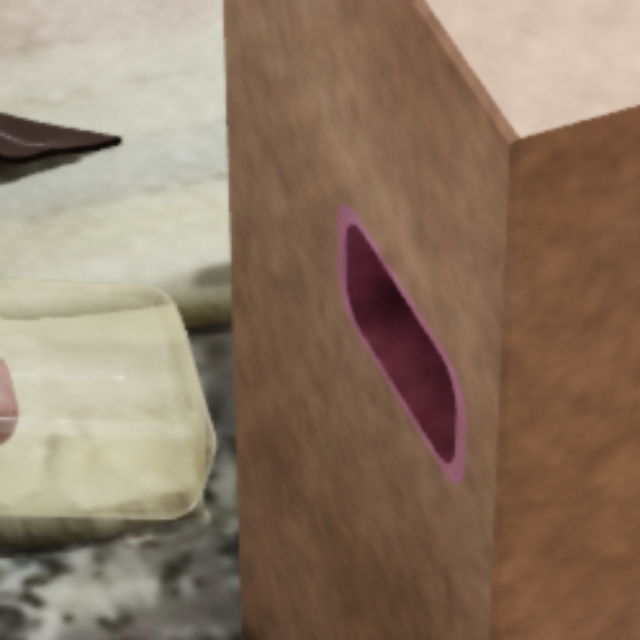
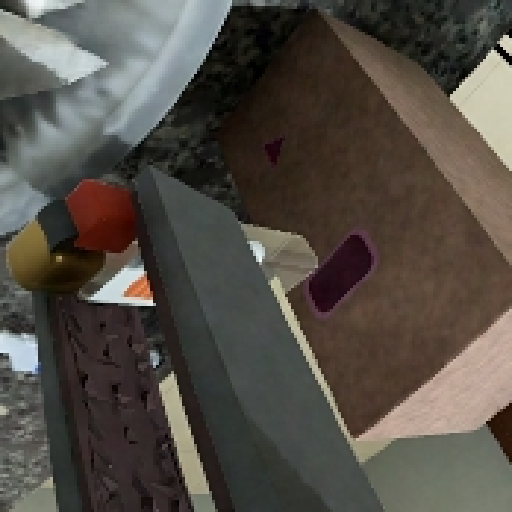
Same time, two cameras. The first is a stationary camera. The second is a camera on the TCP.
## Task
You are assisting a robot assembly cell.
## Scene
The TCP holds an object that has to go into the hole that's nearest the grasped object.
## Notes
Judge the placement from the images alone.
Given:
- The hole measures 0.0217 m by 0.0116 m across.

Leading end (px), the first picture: [191, 402]
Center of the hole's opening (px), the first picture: [399, 343]
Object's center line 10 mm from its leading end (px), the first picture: [65, 397]
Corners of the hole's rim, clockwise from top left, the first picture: [345, 206], [457, 380], [454, 480], [345, 307]
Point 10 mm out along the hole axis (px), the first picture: [285, 377]
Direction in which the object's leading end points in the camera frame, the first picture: [0.88, 0.01, 0.48]
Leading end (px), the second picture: [283, 274]
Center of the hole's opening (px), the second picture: [339, 274]
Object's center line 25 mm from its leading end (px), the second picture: [222, 266]
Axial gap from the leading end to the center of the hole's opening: 18.6 mm
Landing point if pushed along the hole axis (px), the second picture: [338, 284]
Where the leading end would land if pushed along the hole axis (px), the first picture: [408, 337]

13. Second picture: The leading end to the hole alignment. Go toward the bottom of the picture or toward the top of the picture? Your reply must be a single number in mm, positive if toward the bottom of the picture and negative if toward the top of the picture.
-2.6

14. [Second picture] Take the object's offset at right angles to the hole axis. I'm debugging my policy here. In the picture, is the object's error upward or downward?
Downward

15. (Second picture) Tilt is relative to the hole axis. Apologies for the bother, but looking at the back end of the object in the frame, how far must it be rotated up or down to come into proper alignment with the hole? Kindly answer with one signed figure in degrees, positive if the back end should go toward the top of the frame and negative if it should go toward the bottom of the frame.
+2°

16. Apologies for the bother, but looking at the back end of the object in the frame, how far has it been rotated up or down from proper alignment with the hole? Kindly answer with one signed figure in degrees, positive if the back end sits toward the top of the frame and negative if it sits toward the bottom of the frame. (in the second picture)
-2°

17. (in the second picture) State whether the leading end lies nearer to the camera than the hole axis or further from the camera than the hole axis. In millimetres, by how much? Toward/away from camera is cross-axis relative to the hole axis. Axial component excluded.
0.5 mm nearer

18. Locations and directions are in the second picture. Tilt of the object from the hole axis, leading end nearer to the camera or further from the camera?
Further

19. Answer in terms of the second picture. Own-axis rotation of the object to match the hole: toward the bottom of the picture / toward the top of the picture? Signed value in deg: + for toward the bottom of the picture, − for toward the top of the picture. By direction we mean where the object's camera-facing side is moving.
0
